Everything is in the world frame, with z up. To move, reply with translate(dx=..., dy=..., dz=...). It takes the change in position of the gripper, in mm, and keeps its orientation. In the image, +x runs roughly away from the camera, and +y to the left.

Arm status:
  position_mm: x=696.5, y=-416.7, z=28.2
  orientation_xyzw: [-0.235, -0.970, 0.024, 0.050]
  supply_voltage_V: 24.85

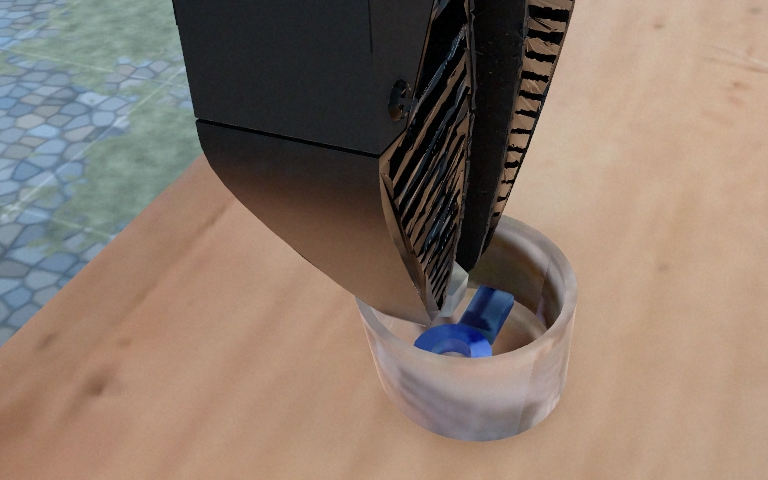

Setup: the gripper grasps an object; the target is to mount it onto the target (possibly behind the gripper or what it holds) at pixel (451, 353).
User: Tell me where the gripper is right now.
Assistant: x=696.5, y=-416.7, z=28.2

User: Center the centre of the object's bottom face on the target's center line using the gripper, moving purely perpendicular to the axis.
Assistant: translate(dx=3.6, dy=-4.2, dz=0.0)

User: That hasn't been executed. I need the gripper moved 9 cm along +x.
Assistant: translate(dx=90.0, dy=0.0, dz=0.0)
